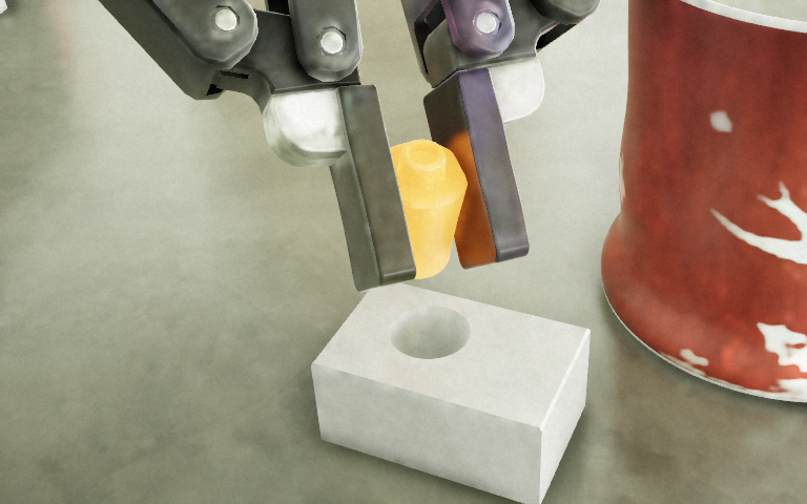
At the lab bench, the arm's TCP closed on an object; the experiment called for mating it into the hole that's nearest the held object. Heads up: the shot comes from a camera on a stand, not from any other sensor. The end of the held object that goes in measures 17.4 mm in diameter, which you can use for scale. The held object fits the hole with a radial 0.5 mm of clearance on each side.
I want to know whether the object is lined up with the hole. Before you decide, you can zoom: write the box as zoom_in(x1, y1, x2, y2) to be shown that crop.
zoom_in(200, 40, 610, 450)
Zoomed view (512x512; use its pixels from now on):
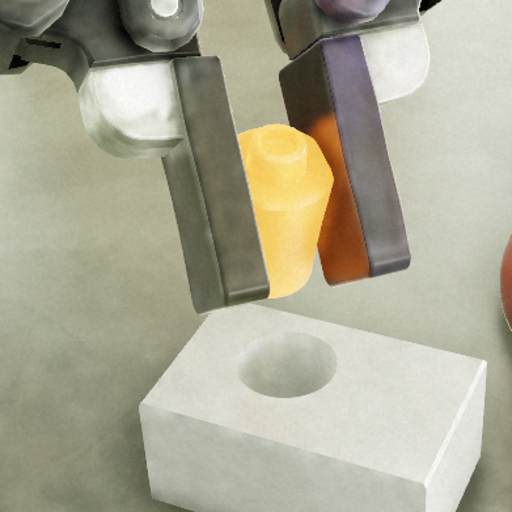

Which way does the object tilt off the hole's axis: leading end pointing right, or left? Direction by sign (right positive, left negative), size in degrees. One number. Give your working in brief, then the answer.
Leading end at (266, 262)
20 mm back along its center line: (274, 179)
If it were straight, that would be at (260, 161)
The difference has a component of 13.4 px right
At about 6.32 px/mm, that's 13.4 / 6.32 = 2.1 mm
Its rear end leans asin(2.1 / 20) = 6° that way, so its leading end points left
Answer: -6

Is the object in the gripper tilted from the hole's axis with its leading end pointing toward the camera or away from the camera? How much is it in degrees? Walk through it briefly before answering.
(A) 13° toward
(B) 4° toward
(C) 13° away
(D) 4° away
If it were straight, the object would be seen about 54° from end-on
It's seen about 41° from end-on
Its rear end leans 54 - 41 = 13° toward the camera, so its leading end points away from the camera
Answer: C

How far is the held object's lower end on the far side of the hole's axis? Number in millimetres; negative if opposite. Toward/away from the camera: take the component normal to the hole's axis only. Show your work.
Leading end at (266, 262), hole at (286, 363)
Gap along the axis ≈ 23.8 mm
Pushed straight in, it lands at (272, 370)
Its miss has a component of 5.5 px toward the camera
Scale that way ≈ 3.61 px/mm
Offset = 5.5 / 3.61 = 1.5 mm
Answer: -1.5

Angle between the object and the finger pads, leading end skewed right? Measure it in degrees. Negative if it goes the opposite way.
2
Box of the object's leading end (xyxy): [220, 228, 312, 298]
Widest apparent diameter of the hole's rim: 102 px
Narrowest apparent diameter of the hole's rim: 66 px
